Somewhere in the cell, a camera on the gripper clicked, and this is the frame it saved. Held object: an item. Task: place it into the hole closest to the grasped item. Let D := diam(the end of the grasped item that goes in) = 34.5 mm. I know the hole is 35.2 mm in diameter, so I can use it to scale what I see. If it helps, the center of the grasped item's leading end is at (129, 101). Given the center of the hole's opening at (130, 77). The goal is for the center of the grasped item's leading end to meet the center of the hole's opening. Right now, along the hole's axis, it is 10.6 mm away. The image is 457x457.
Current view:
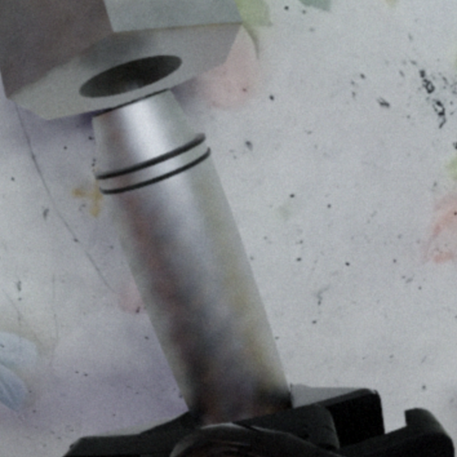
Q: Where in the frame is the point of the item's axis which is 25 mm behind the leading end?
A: (159, 181)
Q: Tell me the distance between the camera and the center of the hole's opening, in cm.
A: 13.9 cm
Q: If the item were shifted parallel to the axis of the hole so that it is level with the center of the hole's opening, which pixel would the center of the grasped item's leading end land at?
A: (119, 68)
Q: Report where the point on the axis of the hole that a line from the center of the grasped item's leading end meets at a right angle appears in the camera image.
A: (140, 108)
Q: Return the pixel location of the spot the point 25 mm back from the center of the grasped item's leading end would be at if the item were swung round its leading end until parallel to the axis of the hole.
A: (155, 184)
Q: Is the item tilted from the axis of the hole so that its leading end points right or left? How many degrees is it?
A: 3 deg left
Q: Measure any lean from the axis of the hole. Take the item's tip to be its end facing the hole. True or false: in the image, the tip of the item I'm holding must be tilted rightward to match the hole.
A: True
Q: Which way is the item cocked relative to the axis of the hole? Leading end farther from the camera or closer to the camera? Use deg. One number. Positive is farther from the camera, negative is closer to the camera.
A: -12
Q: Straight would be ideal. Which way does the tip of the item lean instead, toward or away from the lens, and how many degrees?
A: Toward the lens, 12°
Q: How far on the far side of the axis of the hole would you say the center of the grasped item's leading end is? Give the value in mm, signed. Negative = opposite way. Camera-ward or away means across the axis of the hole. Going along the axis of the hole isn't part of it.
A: -14.5
